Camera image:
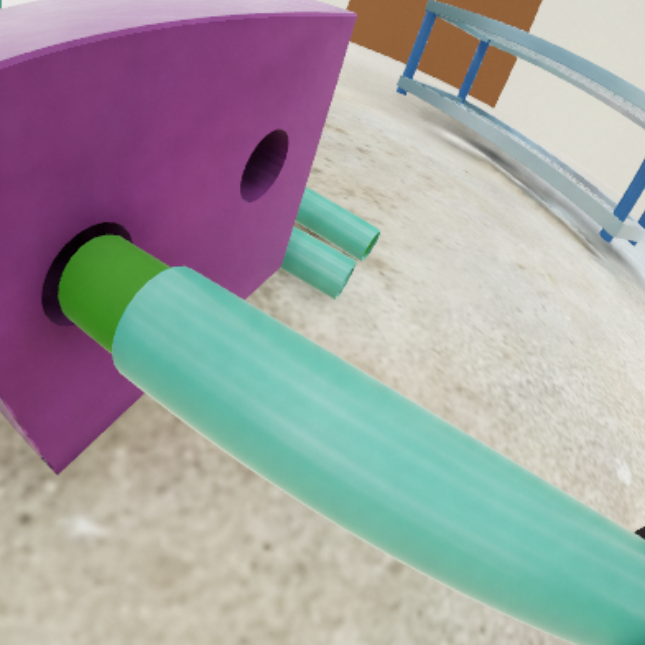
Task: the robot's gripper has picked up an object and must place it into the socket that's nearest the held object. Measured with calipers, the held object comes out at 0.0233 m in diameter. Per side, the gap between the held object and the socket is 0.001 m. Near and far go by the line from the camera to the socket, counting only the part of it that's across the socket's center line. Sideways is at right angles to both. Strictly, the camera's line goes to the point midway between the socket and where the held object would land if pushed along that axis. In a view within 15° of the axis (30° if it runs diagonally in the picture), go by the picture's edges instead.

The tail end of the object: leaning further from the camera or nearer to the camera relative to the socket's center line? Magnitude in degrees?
Nearer, 3 deg
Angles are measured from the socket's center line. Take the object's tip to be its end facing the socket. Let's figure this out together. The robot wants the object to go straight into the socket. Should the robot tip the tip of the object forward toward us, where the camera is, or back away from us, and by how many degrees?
Forward toward us, 3 degrees.
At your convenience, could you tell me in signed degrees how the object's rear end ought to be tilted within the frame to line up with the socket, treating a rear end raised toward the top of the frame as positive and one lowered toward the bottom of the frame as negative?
-2°
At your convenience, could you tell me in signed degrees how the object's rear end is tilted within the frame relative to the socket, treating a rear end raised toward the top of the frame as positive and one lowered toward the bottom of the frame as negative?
+2°
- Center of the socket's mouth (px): (89, 276)
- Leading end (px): (94, 277)
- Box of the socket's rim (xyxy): [41, 222, 132, 326]
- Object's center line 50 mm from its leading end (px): (304, 419)
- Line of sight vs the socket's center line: 54 deg
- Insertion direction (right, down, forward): [-0.80, -0.54, 0.26]
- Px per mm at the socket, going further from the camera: 2.7
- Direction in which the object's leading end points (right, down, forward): [-0.82, -0.49, 0.30]
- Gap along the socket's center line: 2 mm
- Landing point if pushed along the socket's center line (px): (87, 271)
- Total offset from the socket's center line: 2 mm
